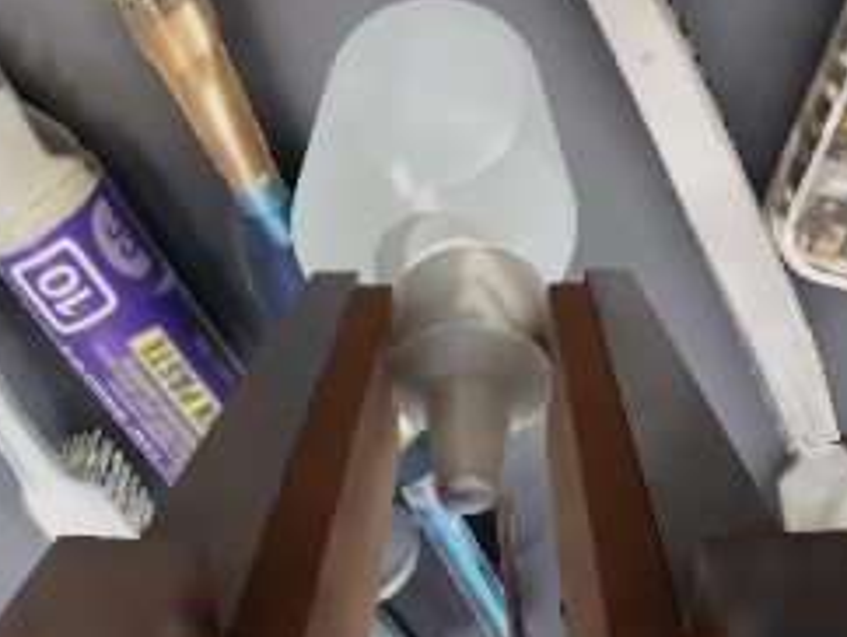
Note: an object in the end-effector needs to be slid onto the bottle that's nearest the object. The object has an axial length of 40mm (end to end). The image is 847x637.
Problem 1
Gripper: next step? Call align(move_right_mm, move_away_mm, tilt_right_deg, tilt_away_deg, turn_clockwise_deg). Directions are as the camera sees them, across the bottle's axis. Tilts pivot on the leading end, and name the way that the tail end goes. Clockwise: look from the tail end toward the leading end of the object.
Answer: align(-0.8, -0.3, 5, -9, 0)
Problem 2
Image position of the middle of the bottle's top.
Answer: (462, 289)
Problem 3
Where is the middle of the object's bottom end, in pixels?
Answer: (473, 307)
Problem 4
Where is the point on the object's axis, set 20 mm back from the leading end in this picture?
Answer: (465, 498)
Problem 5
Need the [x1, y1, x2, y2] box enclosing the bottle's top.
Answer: [404, 238, 518, 337]
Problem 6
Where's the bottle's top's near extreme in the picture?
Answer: (457, 238)
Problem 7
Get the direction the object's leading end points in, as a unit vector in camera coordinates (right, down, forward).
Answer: [0.01, -0.66, 0.75]
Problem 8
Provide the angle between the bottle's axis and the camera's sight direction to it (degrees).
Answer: 30
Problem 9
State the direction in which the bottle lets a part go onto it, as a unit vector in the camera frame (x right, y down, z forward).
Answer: [-0.07, -0.53, 0.85]
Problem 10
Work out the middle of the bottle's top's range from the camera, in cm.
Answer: 8.6 cm
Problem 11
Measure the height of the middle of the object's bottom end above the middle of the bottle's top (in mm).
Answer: 3
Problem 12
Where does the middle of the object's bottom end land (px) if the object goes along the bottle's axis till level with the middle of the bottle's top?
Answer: (471, 291)
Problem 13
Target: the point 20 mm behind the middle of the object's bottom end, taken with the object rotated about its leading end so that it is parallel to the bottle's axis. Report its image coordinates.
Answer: (488, 464)
